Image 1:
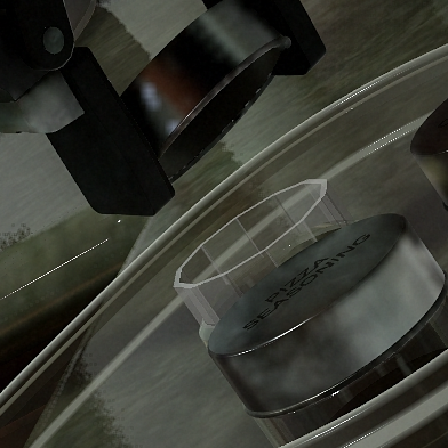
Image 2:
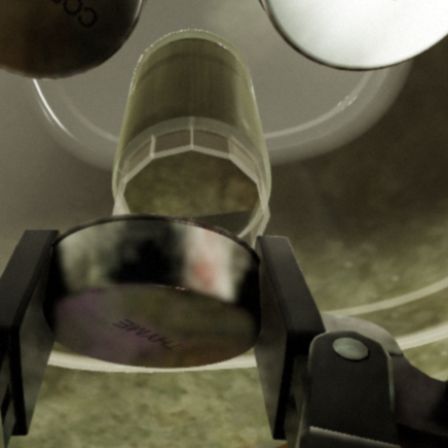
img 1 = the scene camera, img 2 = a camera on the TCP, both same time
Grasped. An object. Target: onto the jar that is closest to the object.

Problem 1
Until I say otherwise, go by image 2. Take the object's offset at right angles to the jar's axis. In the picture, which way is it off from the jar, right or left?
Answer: left
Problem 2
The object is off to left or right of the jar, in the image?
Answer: Left
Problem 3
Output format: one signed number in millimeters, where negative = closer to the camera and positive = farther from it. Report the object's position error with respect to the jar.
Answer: -1
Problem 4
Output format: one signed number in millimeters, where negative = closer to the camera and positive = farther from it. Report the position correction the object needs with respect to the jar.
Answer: 1
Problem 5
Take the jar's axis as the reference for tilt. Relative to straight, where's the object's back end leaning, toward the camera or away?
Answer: It's leaning away from the camera.
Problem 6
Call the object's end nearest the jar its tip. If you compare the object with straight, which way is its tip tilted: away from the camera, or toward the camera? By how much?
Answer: Toward the camera, 24.2 degrees
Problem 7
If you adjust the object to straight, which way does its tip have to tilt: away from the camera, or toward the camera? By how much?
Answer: Away from the camera, 24.2 degrees
